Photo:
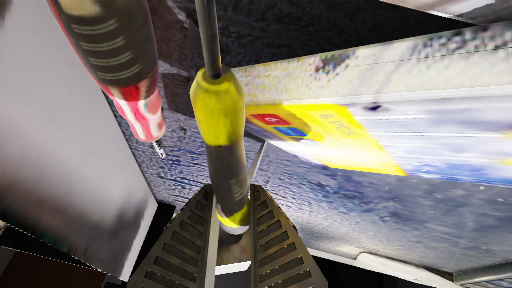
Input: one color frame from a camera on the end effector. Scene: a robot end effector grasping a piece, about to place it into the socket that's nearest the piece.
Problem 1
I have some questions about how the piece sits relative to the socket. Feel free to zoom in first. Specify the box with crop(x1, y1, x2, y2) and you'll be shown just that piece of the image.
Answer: crop(180, 150, 290, 260)
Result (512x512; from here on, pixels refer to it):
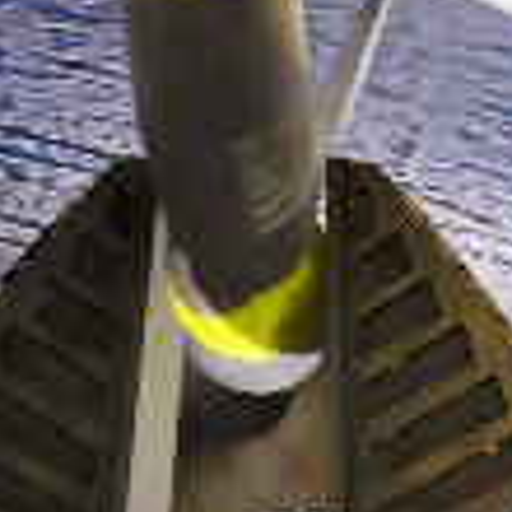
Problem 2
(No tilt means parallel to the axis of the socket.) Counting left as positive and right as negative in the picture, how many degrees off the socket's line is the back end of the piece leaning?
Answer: 5°
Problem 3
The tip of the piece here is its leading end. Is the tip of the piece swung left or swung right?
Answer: It's swung right.
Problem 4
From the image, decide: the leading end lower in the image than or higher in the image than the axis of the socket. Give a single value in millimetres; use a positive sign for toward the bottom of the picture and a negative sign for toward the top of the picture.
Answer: -2.4
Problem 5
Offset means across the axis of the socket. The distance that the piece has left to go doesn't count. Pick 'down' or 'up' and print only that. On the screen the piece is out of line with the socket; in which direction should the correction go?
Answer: down
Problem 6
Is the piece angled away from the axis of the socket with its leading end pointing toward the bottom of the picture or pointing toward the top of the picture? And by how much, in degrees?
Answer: 1° down
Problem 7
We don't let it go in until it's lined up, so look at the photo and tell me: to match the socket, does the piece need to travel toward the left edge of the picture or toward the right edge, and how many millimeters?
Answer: Toward the left edge, 3.6 mm
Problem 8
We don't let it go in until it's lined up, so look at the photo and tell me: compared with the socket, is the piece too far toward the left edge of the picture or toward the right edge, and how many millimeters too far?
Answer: Toward the right edge, 3.6 mm
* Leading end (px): x=256, y=325
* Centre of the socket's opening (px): x=217, y=363
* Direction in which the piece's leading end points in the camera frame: [-0.02, 0.52, 0.86]
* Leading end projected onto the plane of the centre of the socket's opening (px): x=253, y=341
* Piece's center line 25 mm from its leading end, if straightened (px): x=271, y=246
